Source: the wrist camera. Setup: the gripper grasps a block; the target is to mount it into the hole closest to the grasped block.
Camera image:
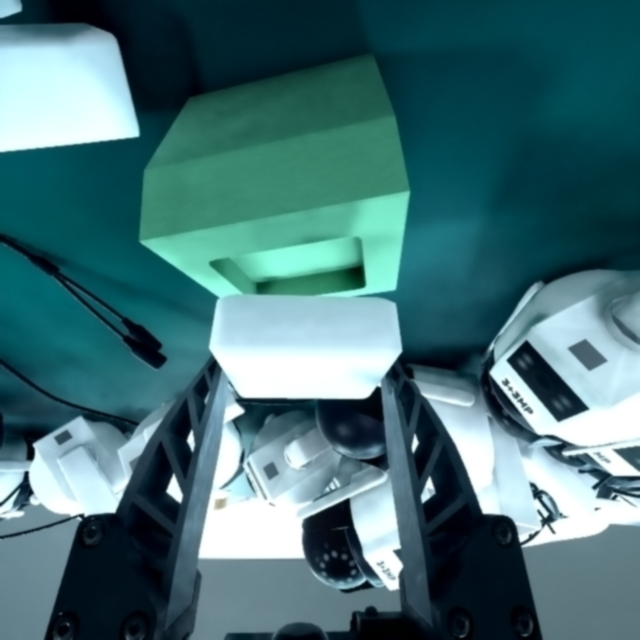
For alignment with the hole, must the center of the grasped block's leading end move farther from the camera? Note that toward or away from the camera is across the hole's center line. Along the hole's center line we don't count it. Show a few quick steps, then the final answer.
Leading end at (306, 328), hole at (297, 276)
Gap along the axis ≈ 28.6 mm
Pushed straight in, it lands at (301, 261)
Its miss has a component of 15.1 px closer to the camera
Scale that way ≈ 0.99 px/mm
Offset = 15.1 / 0.99 = 15.3 mm
Final answer: yes
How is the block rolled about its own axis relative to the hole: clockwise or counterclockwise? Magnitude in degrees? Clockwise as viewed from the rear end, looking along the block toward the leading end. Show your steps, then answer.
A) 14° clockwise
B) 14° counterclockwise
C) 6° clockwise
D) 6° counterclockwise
Across its leading end, its midline runs from (234, 327) to (377, 329)
Matched to the hole, that would run from (239, 334) to (379, 321)
So it's rolled about 14° clockwise
Final answer: A
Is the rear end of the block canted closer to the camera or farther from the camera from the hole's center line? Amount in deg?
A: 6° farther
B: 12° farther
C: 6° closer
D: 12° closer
D
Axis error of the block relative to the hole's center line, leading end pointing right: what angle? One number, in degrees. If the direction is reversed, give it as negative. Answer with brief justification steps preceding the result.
Leading end at (306, 328)
20 mm back along its center line: (305, 378)
If it were straight, that would be at (310, 380)
The difference has a component of 4.9 px left
At about 2.75 px/mm, that's 4.9 / 2.75 = 1.8 mm
Its rear end leans asin(1.8 / 20) = 5° that way, so its leading end points right
Final answer: 5
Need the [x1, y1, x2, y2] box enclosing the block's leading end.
[220, 291, 393, 353]
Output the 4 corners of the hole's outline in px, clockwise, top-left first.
(204, 261), (361, 234), (366, 288), (255, 304)
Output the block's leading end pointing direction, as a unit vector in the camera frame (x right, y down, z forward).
[-0.01, -0.88, 0.47]
